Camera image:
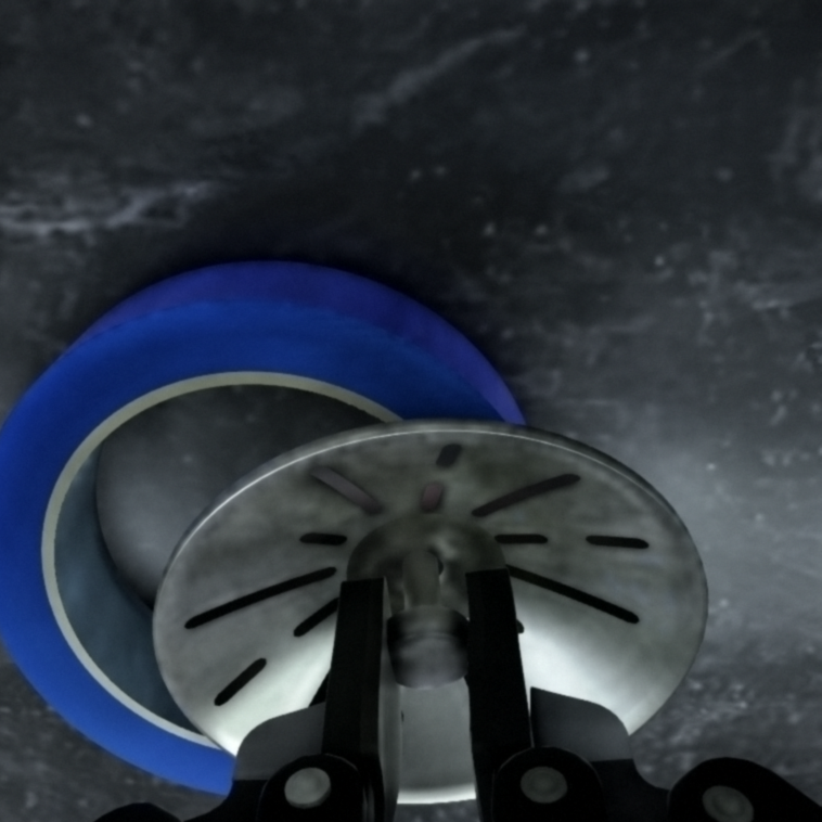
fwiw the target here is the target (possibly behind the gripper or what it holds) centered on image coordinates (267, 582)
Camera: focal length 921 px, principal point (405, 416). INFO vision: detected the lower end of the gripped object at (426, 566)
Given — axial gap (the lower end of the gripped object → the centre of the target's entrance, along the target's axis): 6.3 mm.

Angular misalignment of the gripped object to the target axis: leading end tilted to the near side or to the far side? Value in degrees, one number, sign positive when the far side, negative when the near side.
-12
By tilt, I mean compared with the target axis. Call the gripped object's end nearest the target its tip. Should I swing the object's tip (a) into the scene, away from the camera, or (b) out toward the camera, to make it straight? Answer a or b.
a
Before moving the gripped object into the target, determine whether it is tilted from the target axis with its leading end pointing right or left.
left
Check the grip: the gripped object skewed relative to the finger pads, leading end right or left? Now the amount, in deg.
left, 2°
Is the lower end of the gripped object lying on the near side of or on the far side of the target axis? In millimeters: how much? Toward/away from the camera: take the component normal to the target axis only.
near side, 11.4 mm
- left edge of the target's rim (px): (52, 555)
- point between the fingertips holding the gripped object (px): (433, 623)
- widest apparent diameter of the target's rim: 428 px
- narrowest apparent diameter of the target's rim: 358 px
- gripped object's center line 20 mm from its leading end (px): (434, 659)
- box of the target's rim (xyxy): [57, 383, 480, 748]
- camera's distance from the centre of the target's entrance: 17.0 cm
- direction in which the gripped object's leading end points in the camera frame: [-0.04, -0.58, 0.81]
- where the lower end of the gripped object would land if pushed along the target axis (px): (426, 547)
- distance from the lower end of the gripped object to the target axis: 29.5 mm
